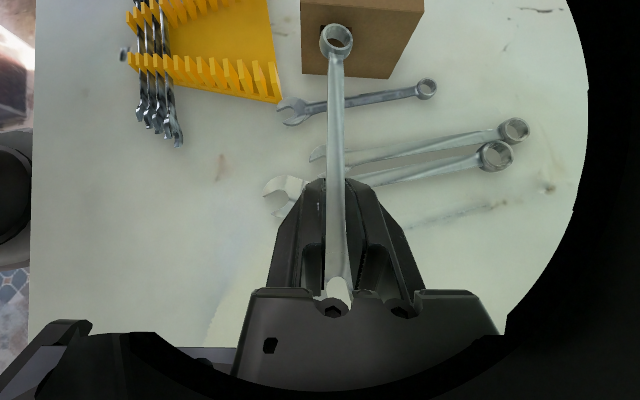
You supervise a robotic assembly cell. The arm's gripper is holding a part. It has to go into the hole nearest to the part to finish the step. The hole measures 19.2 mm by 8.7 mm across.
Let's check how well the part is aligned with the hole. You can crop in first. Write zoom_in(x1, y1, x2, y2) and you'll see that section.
zoom_in(270, 0, 460, 190)
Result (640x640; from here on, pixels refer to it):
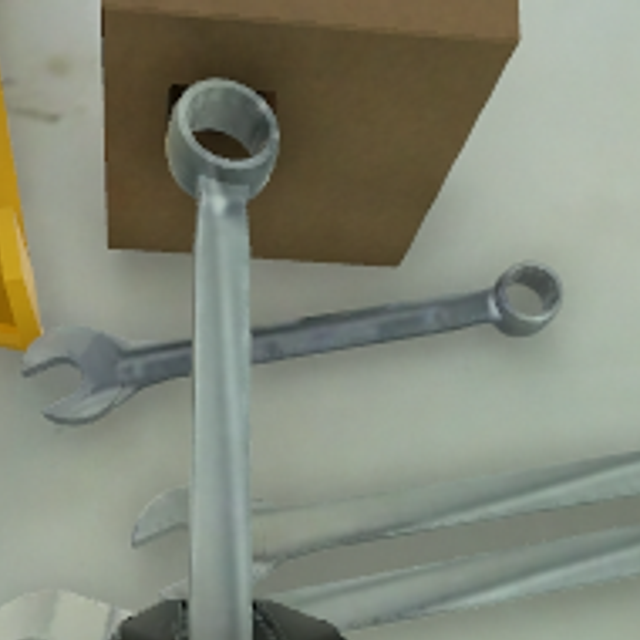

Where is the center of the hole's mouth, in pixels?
[220, 111]

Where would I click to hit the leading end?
[222, 98]

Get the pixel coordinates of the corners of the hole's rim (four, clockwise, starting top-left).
[167, 83], [280, 92], [270, 137], [164, 129]

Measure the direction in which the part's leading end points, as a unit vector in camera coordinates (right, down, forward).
[0.02, -0.98, 0.20]

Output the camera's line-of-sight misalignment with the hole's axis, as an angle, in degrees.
44

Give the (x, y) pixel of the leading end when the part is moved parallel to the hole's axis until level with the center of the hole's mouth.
[222, 78]

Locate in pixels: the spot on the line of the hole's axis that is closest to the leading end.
[220, 131]

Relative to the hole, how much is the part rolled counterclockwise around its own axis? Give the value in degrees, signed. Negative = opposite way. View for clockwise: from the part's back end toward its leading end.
-8

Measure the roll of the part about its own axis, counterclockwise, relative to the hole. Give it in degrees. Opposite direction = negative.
-8

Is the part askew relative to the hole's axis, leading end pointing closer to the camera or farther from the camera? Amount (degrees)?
2° farther

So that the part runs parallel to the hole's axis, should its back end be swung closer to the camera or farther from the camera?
farther

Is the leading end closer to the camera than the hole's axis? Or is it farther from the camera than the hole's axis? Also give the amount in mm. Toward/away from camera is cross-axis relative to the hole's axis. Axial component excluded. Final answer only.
6.2 mm closer

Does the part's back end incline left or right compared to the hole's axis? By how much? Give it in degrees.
0°

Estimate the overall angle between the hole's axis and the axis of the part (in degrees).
2
